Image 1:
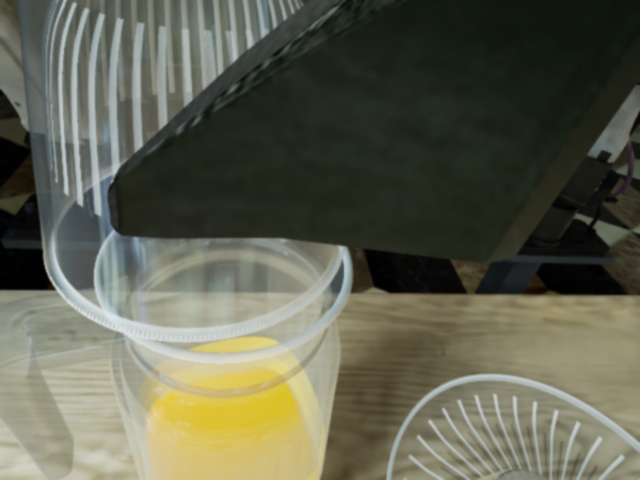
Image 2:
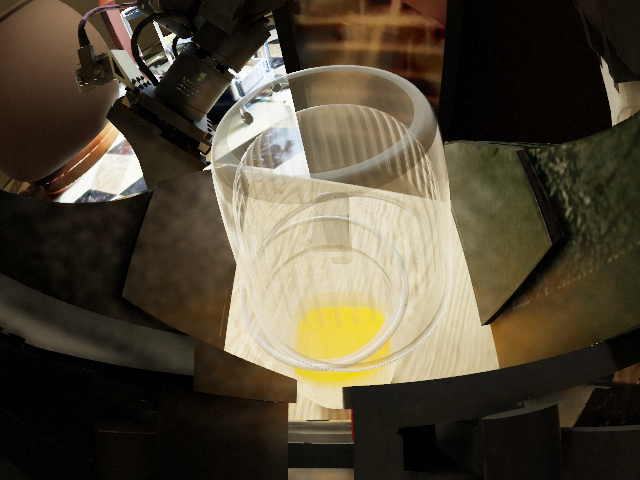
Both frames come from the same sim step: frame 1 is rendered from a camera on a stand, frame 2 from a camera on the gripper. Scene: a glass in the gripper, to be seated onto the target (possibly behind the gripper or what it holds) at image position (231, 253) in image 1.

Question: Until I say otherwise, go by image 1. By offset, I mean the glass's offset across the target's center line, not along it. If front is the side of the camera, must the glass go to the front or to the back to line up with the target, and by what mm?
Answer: To the front, 10.8 mm.
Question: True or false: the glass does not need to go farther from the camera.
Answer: True
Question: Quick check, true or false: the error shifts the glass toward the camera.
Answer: False
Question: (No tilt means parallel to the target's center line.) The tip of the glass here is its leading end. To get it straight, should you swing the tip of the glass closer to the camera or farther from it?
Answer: closer
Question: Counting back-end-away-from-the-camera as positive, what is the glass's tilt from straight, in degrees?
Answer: -2 degrees
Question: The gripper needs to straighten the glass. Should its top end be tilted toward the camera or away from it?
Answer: away
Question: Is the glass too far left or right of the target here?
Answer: left
